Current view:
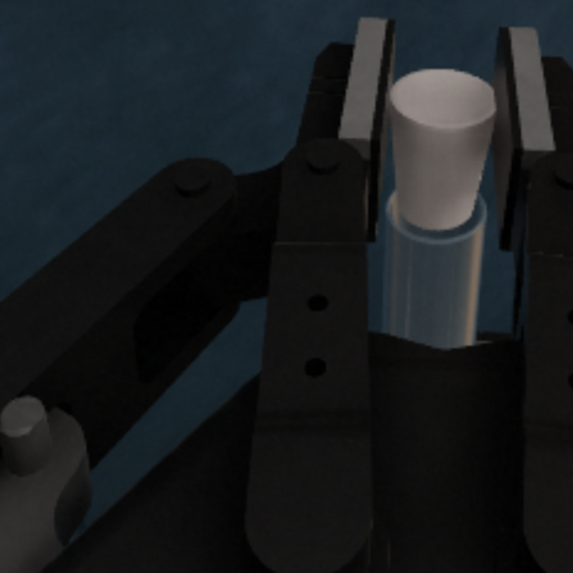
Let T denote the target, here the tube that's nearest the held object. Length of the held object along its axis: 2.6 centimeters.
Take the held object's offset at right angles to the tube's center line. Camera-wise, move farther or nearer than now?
Farther
